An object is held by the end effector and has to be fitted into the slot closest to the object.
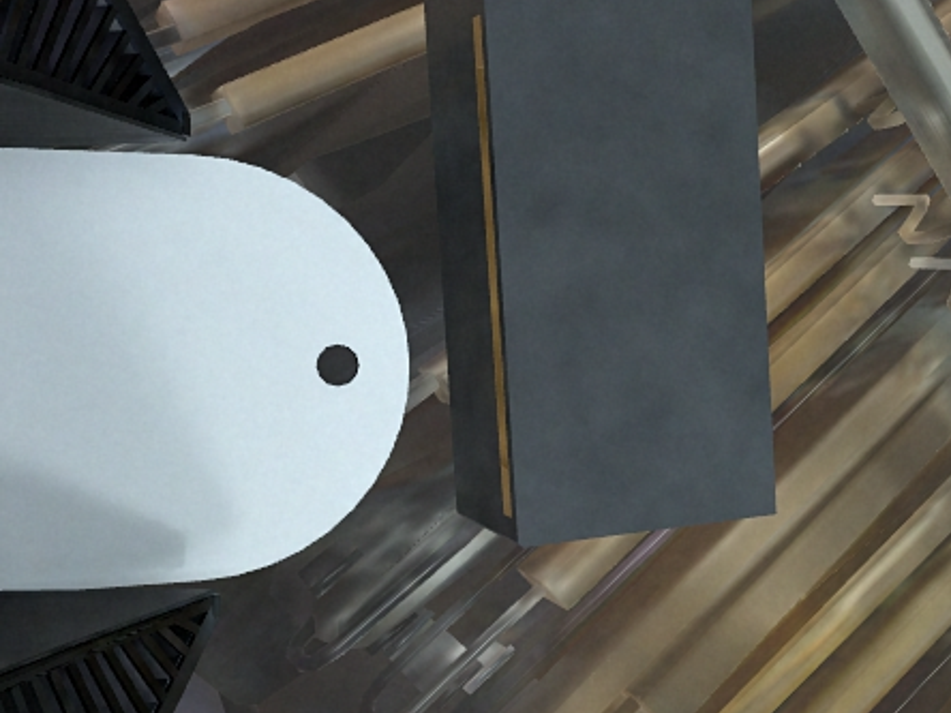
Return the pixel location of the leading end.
(408, 364)
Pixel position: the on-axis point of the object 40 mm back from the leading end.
(56, 370)
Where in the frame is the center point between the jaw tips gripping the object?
(103, 367)
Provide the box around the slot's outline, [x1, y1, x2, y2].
[476, 66, 507, 468]
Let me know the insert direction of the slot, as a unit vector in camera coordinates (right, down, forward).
[0.89, -0.08, 0.45]
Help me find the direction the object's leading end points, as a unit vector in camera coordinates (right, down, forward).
[0.88, -0.02, 0.47]
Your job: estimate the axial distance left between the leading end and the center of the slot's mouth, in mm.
12 mm
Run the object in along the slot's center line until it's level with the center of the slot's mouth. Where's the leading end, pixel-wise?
(504, 356)
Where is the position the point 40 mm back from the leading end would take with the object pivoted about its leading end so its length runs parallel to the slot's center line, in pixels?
(56, 391)
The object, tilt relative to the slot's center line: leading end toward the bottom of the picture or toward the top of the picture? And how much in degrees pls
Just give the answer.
down, 3°
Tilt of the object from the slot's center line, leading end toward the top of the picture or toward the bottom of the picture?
down
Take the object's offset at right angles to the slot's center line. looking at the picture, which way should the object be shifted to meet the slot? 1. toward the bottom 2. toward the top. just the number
2
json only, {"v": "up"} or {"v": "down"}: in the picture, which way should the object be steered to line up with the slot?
{"v": "up"}
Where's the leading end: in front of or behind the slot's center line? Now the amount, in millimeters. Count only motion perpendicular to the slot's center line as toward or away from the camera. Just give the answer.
in front, 3 mm
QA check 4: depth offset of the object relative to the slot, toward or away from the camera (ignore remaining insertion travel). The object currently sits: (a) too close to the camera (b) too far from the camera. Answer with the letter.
a
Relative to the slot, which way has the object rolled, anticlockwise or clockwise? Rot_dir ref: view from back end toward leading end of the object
anticlockwise
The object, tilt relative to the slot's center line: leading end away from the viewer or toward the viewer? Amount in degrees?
away, 1°
